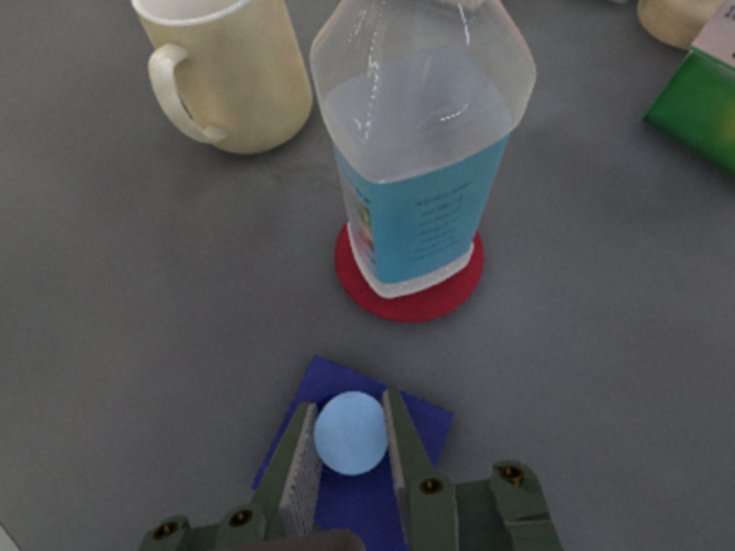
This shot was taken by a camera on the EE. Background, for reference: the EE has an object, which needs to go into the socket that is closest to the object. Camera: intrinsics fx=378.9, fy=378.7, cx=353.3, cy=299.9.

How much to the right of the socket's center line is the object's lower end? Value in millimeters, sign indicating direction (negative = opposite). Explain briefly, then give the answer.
Leading end at [353, 426], socket at [341, 432]
Gap along the axis ≈ 6.7 mm
Pushed straight in, it lands at [355, 427]
Its miss has a component of 13.5 px to the right
Scale that way ≈ 2.1 px/mm
Offset = 13.5 / 2.1 = 6.4 mm
Final answer: 6.4
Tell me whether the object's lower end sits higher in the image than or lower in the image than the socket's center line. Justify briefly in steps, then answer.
Leading end at [353, 426], socket at [341, 432]
Gap along the axis ≈ 6.7 mm
Pushed straight in, it lands at [355, 427]
Its miss has a component of 5.4 px toward the top of the picture
Scale that way ≈ 2.23 px/mm
Offset = 5.4 / 2.23 = 2.4 mm
Final answer: Higher
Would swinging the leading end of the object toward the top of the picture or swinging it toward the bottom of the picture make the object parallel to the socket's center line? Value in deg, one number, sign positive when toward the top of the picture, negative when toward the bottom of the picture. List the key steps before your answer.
Leading end at [353, 426]
10 mm back along its center line: [352, 431]
If it were straight, that would be at [351, 425]
The difference has a component of 6.3 px toward the bottom of the picture
At about 2.44 px/mm, that's 6.3 / 2.44 = 2.6 mm
Its back end leans asin(2.6 / 10) = 15° that way, so its leading end points toward the top of the picture
Final answer: -15
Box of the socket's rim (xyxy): [303, 393, 380, 475]
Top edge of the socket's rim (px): [342, 392]
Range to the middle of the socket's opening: 19.0 cm
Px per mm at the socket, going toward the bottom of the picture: 2.2
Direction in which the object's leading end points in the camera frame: [0.07, 0.12, 0.99]
